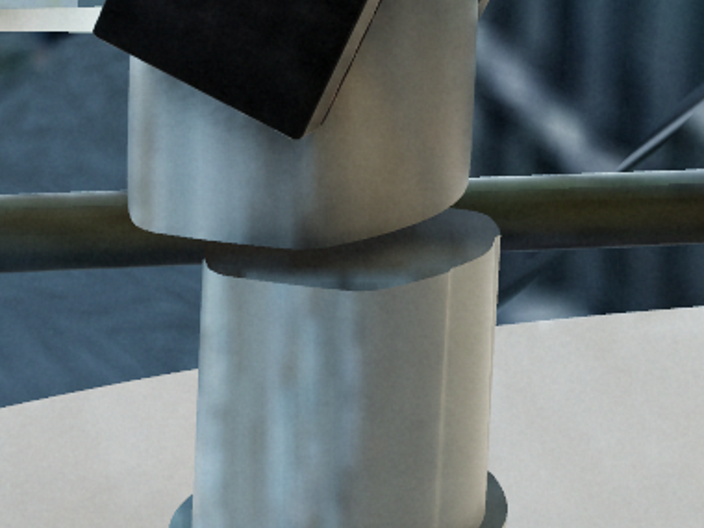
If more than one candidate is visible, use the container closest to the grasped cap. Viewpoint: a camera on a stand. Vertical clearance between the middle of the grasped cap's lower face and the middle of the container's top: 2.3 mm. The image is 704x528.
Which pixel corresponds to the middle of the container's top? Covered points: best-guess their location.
(354, 237)
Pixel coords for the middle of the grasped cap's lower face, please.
(301, 189)
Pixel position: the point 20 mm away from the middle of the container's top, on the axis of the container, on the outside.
(365, 24)
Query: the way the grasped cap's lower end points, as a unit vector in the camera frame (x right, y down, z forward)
[-0.02, 0.95, 0.32]
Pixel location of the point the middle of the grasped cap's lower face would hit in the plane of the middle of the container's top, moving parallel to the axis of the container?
(300, 212)
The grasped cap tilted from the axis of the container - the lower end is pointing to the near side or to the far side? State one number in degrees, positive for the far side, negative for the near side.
1
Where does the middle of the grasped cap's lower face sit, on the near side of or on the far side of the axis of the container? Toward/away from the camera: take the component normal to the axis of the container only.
far side
